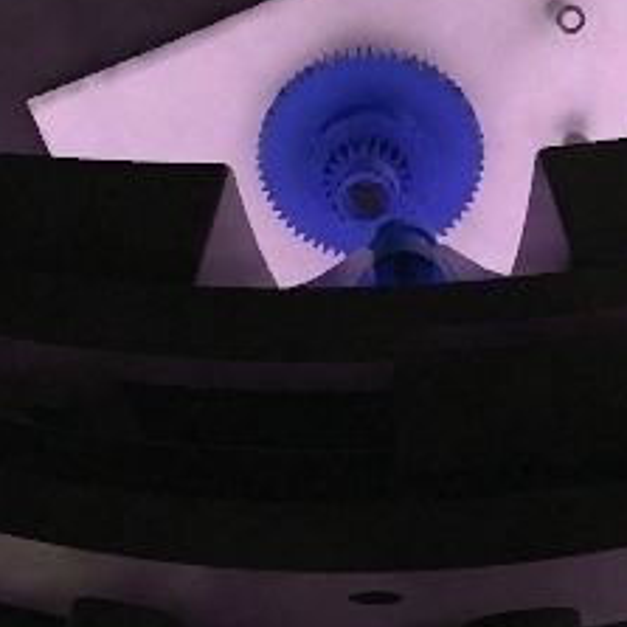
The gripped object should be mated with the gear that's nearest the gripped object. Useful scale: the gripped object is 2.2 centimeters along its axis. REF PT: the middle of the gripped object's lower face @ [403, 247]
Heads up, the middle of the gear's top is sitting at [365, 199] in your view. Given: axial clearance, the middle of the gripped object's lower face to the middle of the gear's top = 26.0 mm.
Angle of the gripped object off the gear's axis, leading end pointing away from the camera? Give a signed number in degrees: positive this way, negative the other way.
-3
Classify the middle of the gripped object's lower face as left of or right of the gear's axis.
right
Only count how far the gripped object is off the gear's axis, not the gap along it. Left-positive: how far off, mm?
-8.2 mm
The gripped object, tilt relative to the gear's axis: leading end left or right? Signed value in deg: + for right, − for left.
+1
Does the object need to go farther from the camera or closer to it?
Closer to the camera, by 1.5 mm.
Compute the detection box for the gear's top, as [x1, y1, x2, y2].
[333, 169, 398, 228]
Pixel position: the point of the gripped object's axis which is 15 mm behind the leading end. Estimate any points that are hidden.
[403, 281]
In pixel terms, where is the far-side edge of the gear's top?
[365, 229]
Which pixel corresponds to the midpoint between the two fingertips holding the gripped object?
[399, 262]
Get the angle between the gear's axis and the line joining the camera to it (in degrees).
20 degrees
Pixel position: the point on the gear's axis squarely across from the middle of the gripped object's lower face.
[363, 241]
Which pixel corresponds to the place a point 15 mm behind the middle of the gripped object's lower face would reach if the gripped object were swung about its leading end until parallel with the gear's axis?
[404, 277]
